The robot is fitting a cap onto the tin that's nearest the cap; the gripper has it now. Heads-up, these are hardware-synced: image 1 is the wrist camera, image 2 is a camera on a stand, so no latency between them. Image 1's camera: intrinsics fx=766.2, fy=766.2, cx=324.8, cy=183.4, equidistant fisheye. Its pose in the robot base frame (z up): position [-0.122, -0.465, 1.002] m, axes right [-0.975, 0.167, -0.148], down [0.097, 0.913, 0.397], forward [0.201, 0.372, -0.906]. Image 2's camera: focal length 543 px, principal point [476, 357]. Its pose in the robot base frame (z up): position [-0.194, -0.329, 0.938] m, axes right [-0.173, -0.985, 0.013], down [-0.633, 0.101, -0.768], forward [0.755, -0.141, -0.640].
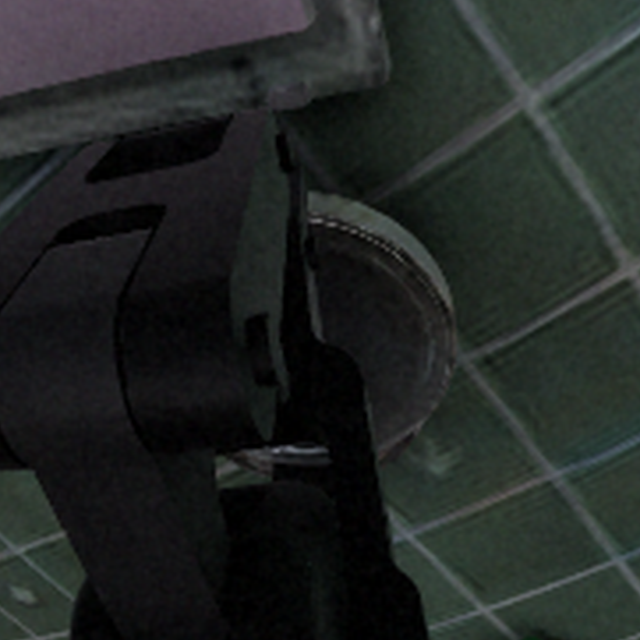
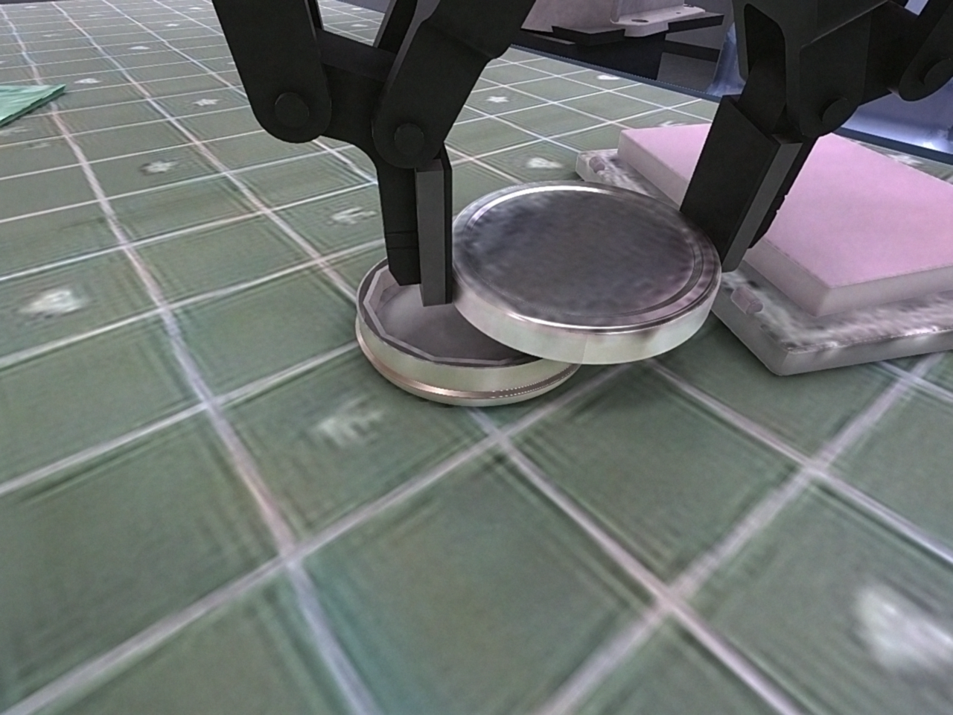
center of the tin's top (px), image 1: [295, 393]
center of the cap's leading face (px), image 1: [300, 330]
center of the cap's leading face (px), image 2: [574, 272]
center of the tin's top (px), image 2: [476, 290]
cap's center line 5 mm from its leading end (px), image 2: [577, 255]
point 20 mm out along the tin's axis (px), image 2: [478, 221]
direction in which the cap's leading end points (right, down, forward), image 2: [-0.01, 0.72, 0.70]
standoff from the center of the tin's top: 7.9 mm
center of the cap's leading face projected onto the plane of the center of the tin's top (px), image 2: [570, 298]
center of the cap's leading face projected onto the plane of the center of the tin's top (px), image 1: [306, 310]
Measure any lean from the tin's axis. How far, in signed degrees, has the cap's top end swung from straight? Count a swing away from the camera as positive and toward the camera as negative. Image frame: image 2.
-4°
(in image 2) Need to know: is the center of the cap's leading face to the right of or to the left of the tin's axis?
right
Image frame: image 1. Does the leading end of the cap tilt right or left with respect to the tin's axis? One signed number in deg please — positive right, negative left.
-4
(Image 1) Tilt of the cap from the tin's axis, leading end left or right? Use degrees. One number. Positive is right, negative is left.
-4
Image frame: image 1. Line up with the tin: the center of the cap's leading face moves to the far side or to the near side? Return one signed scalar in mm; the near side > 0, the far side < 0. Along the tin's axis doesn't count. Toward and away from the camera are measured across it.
-24.8
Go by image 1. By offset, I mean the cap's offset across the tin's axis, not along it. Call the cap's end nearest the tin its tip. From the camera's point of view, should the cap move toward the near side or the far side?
Toward the far side.
